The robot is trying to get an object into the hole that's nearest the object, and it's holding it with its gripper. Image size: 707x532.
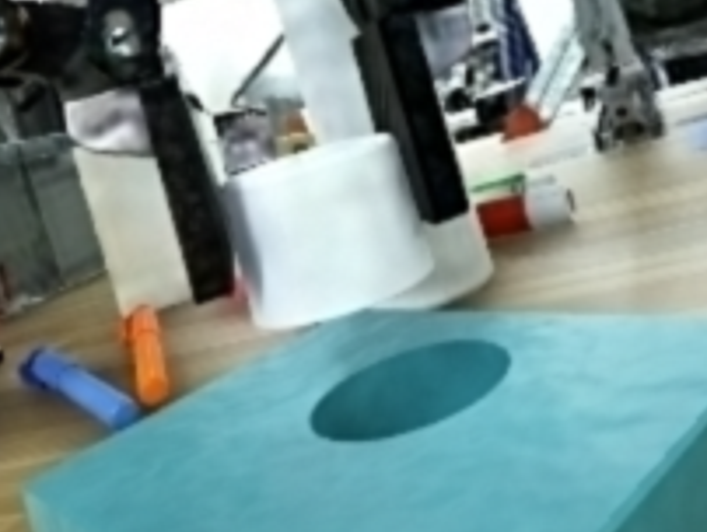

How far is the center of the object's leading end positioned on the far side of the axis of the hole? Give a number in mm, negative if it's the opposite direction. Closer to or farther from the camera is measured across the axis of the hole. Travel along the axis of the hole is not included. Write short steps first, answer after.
Lower end at (344, 291), hole at (410, 385)
Gap along the axis ≈ 17.4 mm
Pushed straight in, it lands at (371, 382)
Its miss has a component of 15.5 px away from the camera
Scale that way ≈ 2.0 px/mm
Offset = 15.5 / 2.0 = 7.8 mm
Answer: 7.8

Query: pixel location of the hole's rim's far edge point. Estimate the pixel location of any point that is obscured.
(398, 353)

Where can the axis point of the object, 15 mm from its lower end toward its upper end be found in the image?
(322, 212)

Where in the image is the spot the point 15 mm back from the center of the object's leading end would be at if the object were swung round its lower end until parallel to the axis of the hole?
(322, 213)

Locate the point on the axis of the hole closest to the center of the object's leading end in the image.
(381, 289)
